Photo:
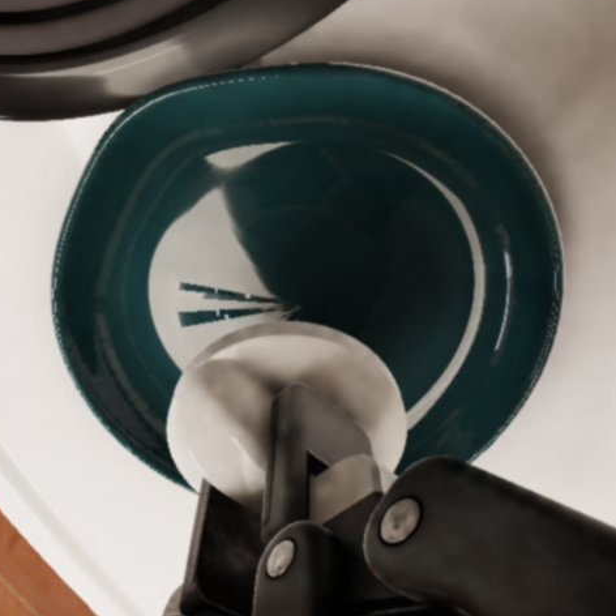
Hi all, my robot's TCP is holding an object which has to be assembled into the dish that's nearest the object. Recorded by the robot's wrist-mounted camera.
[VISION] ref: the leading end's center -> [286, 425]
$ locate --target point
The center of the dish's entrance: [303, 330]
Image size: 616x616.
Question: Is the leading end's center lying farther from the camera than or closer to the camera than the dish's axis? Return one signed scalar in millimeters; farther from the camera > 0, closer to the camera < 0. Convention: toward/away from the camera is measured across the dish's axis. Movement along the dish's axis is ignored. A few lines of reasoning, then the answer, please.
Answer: Leading end at [286, 425], dish at [303, 330]
Gap along the axis ≈ 21.2 mm
Pushed straight in, it lands at [292, 374]
Its miss has a component of 44.5 px farther from the camera
Scale that way ≈ 3.61 px/mm
Offset = 44.5 / 3.61 = 12.3 mm
Final answer: 12.3

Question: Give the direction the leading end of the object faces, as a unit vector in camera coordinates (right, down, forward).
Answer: [-0.03, -0.60, 0.80]

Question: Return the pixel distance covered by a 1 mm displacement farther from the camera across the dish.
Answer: 3.8

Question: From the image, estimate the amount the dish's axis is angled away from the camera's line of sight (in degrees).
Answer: 27

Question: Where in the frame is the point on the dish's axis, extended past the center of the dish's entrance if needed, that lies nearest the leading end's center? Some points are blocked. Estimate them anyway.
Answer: [299, 378]
